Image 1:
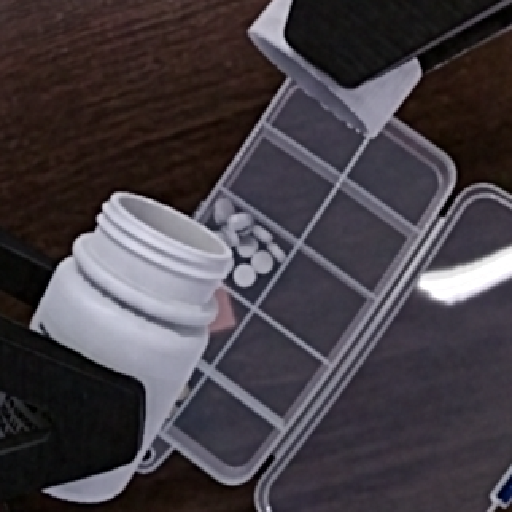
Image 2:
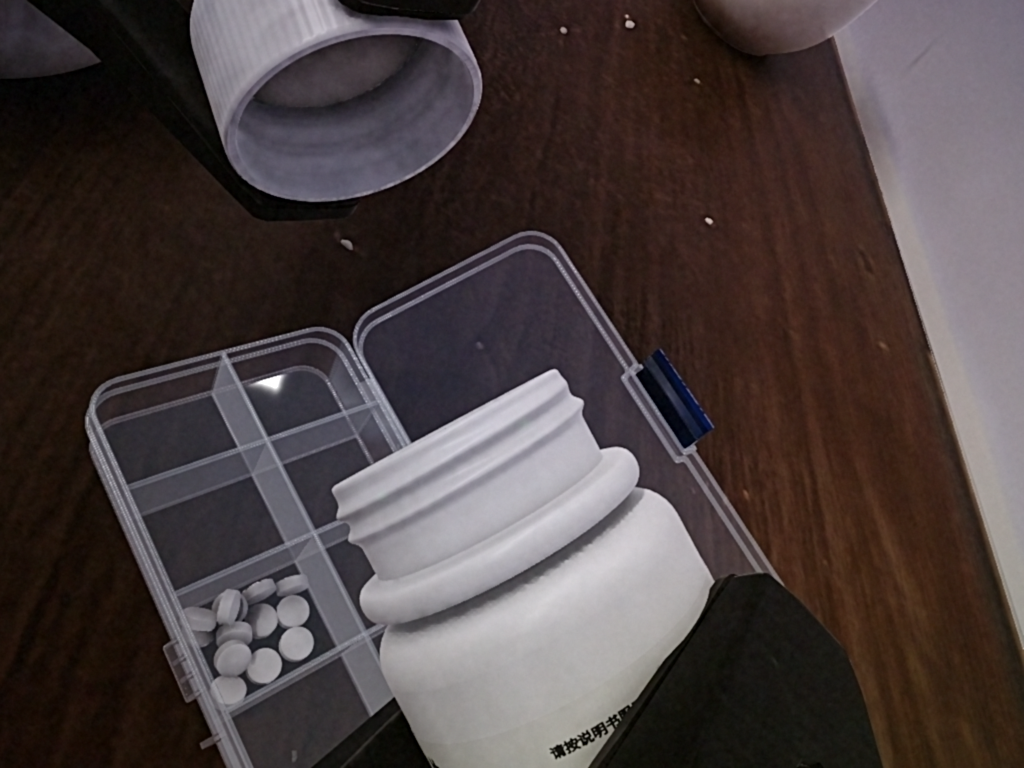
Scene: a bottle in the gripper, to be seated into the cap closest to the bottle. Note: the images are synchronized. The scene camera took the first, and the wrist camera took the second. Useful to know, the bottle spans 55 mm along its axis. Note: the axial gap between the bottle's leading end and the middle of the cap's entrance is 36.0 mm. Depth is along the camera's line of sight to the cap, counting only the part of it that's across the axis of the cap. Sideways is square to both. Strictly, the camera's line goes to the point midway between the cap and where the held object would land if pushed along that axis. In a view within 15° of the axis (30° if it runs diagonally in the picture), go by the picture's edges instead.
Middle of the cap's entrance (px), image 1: (310, 84)
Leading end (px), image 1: (173, 224)
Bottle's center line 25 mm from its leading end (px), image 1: (116, 337)
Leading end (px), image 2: (446, 426)
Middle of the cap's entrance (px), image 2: (360, 126)
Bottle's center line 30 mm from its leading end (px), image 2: (588, 692)
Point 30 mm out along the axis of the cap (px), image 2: (453, 366)
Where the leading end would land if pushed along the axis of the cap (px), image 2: (333, 126)
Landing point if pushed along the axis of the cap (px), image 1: (297, 73)

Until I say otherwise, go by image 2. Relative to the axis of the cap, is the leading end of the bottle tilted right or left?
Left

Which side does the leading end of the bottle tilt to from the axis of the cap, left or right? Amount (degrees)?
Left, 7.0 deg

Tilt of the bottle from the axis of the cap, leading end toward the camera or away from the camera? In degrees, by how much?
Toward, 12.5 deg

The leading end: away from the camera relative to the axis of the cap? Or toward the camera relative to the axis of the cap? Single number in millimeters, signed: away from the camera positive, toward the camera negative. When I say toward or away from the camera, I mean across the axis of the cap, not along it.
-1.6

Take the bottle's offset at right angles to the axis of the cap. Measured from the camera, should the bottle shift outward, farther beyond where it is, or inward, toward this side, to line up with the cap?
Outward

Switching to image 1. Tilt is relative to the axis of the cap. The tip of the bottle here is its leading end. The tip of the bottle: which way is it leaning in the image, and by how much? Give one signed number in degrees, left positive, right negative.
13.3°

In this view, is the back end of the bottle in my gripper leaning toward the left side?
No
